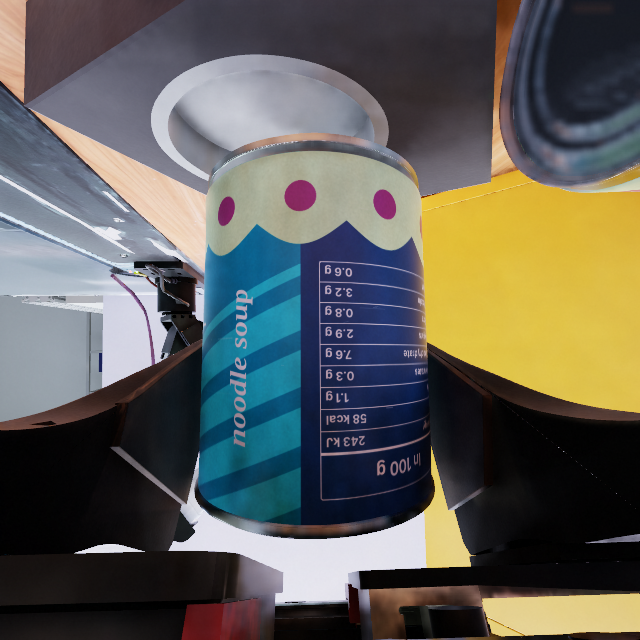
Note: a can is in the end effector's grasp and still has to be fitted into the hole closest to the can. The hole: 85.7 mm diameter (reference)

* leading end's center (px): (313, 198)
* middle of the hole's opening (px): (275, 148)
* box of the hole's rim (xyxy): [168, 70, 374, 191]
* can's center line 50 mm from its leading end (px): (314, 317)
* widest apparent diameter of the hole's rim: 206 px
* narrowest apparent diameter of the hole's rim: 119 px
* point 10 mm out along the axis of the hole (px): (275, 170)
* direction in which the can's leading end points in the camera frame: [0.00, -0.99, 0.10]
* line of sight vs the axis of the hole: 59.9°
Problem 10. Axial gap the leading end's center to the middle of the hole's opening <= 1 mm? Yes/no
no
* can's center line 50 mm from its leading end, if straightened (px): (316, 318)
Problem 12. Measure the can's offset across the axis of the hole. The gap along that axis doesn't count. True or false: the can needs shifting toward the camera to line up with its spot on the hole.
False
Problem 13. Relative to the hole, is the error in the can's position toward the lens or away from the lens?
Toward the lens
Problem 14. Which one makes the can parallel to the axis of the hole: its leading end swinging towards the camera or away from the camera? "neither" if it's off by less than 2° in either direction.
towards
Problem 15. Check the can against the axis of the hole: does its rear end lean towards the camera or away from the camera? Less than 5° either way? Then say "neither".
neither
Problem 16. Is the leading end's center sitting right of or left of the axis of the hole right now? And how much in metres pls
right, 0.0160 m
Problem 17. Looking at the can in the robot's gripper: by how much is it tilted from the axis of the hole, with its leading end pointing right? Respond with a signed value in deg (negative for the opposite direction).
1.3
